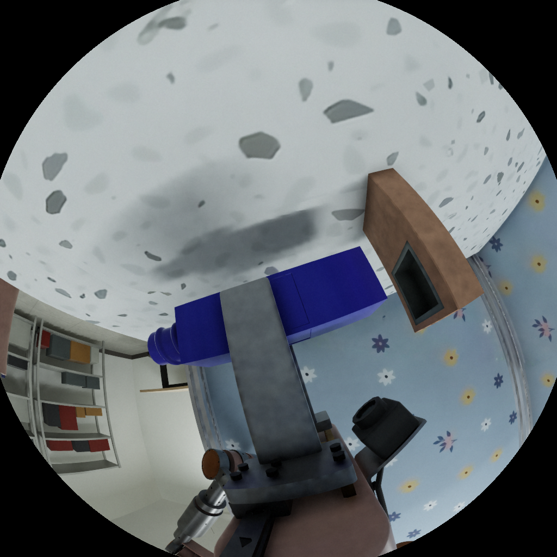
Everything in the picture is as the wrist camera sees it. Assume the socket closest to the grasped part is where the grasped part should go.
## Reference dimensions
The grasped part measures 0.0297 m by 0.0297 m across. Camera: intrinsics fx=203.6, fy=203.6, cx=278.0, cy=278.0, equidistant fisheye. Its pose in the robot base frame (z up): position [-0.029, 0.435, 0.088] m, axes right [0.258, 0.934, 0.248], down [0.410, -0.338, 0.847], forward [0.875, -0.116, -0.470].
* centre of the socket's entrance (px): (413, 287)
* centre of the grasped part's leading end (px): (366, 283)
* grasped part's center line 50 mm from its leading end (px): (277, 314)
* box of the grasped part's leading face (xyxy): [350, 246, 387, 315]
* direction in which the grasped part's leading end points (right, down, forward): [0.95, -0.31, 0.00]
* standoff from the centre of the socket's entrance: 27.9 mm
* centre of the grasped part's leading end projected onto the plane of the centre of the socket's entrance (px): (407, 266)
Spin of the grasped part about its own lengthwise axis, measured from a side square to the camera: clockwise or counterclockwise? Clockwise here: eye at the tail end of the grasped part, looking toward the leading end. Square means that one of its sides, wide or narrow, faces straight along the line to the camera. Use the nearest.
counterclockwise
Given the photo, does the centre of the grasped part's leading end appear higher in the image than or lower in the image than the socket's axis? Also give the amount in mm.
higher, 12.2 mm
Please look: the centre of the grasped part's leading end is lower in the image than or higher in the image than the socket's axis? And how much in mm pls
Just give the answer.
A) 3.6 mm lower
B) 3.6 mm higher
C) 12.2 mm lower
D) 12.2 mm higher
D
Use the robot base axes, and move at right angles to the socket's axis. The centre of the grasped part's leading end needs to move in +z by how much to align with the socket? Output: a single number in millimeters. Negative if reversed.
11.1
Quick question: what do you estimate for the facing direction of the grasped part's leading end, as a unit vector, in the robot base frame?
[0.12, 0.99, -0.03]
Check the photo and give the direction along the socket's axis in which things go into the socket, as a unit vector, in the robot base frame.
[0.00, 1.00, 0.00]
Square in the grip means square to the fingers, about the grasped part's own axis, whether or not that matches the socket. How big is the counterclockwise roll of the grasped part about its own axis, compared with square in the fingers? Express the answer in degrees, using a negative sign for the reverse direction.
-1
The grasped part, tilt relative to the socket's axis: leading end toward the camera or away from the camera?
away
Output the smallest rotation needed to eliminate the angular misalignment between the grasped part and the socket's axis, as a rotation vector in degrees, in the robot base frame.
[2, 0, 7]
